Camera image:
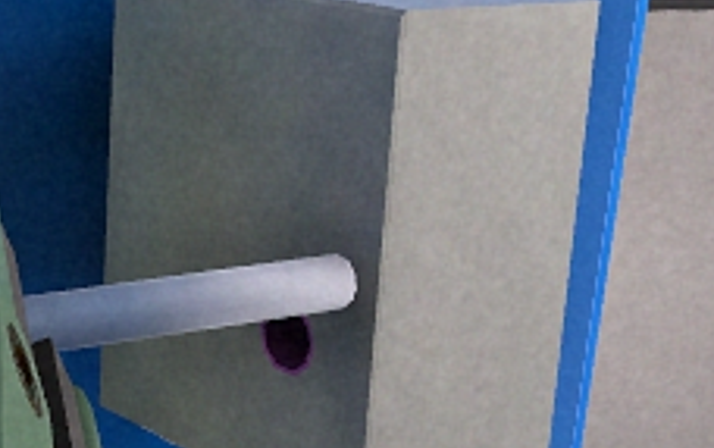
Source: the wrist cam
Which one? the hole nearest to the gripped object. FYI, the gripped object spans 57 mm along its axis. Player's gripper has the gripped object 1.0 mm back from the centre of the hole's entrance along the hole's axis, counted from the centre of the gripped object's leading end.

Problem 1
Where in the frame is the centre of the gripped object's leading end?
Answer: x=346, y=280
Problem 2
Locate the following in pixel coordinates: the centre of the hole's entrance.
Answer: x=286, y=337
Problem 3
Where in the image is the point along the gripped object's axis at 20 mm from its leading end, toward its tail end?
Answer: x=179, y=301
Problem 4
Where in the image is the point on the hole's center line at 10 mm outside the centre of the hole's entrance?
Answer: x=218, y=349
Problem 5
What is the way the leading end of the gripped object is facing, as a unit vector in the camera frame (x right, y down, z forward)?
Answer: [0.92, -0.12, 0.36]
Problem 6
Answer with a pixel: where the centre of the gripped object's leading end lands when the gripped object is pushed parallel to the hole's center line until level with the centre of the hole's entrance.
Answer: x=352, y=279
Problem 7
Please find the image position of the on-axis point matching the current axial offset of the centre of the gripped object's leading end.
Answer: x=279, y=338
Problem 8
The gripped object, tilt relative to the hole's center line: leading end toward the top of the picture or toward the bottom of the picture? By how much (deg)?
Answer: 2 degrees down
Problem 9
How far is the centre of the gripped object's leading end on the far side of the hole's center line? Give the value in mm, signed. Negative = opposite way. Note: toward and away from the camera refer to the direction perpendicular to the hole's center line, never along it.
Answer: -13.0
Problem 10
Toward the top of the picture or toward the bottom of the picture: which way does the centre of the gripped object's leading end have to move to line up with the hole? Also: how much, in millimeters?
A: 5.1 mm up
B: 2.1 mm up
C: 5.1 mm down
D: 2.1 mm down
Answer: C
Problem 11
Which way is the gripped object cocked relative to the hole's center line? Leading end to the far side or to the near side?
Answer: near side
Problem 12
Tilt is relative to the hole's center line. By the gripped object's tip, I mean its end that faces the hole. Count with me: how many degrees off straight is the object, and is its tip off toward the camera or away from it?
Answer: 12 degrees, toward the camera.
